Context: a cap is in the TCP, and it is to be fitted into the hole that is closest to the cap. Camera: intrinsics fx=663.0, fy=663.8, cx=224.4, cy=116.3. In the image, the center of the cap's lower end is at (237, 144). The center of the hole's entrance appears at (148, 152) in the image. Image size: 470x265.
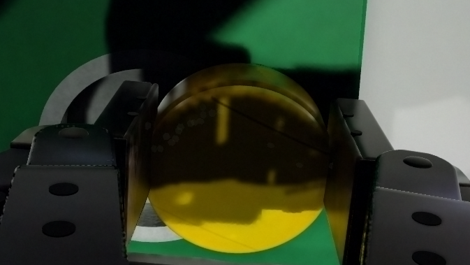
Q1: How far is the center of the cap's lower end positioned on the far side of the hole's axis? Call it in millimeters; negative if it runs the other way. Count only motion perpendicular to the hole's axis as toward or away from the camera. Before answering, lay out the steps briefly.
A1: Leading end at (237, 144), hole at (148, 152)
Gap along the axis ≈ 0.6 mm
Pushed straight in, it lands at (237, 143)
Its miss has a component of 17.4 px towards the camera
Scale that way ≈ 3.82 px/mm
Offset = 17.4 / 3.82 = 4.6 mm
So: -4.6
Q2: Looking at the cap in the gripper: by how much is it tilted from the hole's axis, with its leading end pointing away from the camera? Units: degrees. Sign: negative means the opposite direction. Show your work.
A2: If it were straight, the cap would be seen about 29° from end-on
It's seen about 30° from end-on
Its rear end leans 30 - 29 = 1° away from the camera, so its leading end points towards the camera
So: -1
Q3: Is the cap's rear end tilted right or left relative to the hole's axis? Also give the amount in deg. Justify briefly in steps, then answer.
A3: Leading end at (237, 144)
10 mm back along its center line: (238, 167)
If it were straight, that would be at (238, 166)
The difference has a component of 0.3 px left
At about 4.67 px/mm, that's 0.3 / 4.67 = 0.1 mm
Its rear end leans asin(0.1 / 10) = 1° that way, so its leading end points right
So: 1° left
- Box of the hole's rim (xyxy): [57, 68, 238, 227]
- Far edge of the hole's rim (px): (144, 226)
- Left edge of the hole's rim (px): (57, 144)
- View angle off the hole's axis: 30°
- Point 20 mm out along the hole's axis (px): (137, 201)
